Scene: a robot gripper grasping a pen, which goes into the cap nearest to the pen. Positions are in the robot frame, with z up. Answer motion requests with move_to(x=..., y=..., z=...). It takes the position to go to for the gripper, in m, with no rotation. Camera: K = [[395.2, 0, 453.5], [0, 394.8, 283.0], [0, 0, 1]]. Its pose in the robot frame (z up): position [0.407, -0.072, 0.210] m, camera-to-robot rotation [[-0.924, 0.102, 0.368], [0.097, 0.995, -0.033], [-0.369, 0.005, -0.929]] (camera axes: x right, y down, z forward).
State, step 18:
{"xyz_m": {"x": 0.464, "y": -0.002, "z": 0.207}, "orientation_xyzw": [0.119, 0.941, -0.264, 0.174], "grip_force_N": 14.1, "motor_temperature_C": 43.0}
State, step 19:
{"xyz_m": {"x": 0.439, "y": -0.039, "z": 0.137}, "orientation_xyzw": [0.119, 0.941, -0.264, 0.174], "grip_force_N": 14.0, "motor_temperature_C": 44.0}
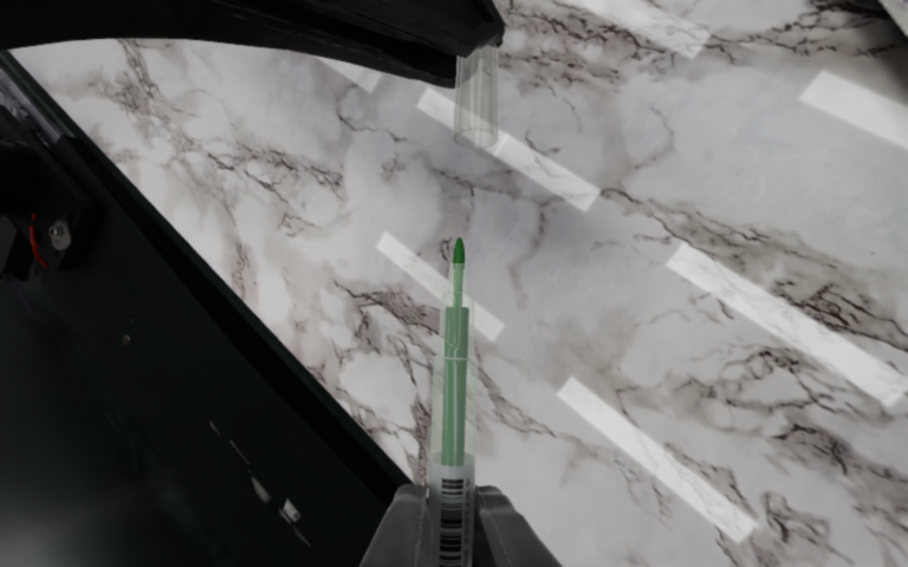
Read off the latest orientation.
[0.119, 0.941, -0.264, 0.174]
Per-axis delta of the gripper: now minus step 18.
{"x": -0.025, "y": -0.037, "z": -0.070}
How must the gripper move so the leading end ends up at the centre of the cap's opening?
move_to(x=0.434, y=-0.062, z=0.133)
